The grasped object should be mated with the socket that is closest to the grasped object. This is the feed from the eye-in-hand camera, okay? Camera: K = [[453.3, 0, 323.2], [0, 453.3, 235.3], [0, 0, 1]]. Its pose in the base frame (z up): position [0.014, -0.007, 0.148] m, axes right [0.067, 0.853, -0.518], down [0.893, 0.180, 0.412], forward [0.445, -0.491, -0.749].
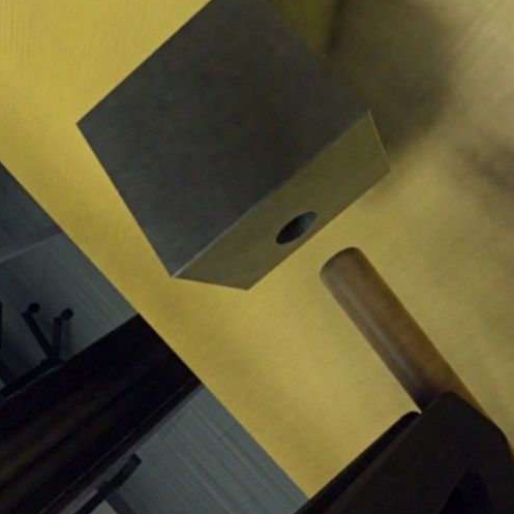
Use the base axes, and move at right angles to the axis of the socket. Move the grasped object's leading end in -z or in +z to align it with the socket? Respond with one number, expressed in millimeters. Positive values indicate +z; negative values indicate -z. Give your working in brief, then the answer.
Move right ≈ -3.1 mm, along [-0.48, 0.55, -0.68]
Move away from the camera ≈ 6.5 mm, along [0.67, -0.27, -0.69]
z: -3.1 × -0.68 + 6.5 × -0.69 = -2.4 mm
Final answer: -2.4
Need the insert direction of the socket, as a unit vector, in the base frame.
[-0.57, -0.79, -0.24]
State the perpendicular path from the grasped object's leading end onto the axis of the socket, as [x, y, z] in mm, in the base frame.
[5.8, -3.5, -2.4]
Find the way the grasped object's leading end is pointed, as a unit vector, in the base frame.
[-0.57, -0.79, -0.24]
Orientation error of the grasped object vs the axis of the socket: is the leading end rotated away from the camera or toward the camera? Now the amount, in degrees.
0°
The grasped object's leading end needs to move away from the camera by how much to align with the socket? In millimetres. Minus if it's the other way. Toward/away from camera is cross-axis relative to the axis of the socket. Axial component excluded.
+6.5
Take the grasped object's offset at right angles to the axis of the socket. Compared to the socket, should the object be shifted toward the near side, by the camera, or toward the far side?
Toward the far side, 6.5 mm.
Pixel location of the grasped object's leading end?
(336, 259)
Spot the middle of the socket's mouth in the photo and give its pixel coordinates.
(296, 228)
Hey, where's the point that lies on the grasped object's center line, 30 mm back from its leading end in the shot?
(418, 364)
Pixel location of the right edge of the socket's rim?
(315, 213)
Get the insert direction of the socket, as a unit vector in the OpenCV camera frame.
[-0.59, -0.75, 0.31]
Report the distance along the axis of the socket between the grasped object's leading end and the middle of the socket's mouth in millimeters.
14.8 mm
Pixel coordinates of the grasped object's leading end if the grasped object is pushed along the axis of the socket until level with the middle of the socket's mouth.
(300, 213)
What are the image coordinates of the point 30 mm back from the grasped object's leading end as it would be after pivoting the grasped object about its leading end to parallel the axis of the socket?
(418, 364)
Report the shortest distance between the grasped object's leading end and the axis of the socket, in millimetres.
7.2 mm
